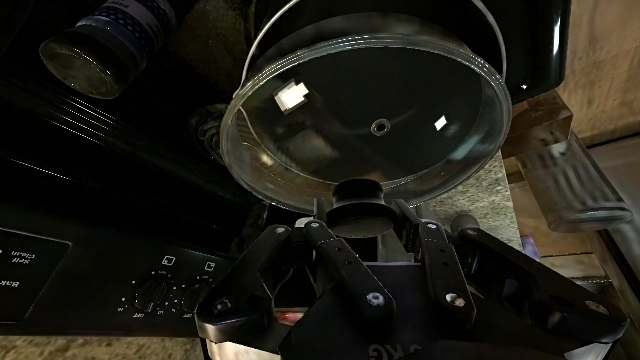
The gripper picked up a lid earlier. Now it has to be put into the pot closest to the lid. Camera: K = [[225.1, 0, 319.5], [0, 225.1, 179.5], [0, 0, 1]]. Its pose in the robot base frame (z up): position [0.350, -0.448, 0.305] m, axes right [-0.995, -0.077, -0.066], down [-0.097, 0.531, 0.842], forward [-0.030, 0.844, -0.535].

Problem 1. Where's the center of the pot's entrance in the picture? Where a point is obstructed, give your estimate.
[361, 123]

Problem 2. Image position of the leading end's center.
[352, 140]

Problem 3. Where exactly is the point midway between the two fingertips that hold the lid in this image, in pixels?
[356, 209]

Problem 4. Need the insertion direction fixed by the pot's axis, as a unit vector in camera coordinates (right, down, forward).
[0.07, -0.84, 0.54]

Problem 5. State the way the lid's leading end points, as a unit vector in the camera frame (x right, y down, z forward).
[0.00, -0.86, 0.51]

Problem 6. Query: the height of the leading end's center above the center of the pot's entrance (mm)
12 mm

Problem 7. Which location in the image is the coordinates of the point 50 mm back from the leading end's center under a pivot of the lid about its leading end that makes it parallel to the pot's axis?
[352, 190]

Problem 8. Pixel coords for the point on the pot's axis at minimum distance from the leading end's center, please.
[361, 133]

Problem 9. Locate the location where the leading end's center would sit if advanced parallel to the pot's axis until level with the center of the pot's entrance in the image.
[352, 130]

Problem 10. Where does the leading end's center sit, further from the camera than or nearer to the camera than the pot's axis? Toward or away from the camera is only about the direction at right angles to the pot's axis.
Further

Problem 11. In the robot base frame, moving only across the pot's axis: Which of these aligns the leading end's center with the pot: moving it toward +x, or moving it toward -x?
-x

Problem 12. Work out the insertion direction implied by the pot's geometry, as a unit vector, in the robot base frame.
[0.00, 0.00, -1.00]

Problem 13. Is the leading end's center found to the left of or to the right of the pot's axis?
Left

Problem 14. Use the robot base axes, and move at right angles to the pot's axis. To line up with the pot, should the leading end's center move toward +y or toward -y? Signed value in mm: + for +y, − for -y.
-10

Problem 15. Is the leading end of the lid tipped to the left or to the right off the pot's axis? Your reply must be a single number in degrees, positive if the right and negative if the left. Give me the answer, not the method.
-3

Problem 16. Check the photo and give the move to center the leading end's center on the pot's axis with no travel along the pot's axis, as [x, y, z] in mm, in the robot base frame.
[-6.0, -9.8, 0.0]

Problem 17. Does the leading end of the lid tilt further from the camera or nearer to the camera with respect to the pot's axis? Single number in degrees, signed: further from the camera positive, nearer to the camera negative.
-2
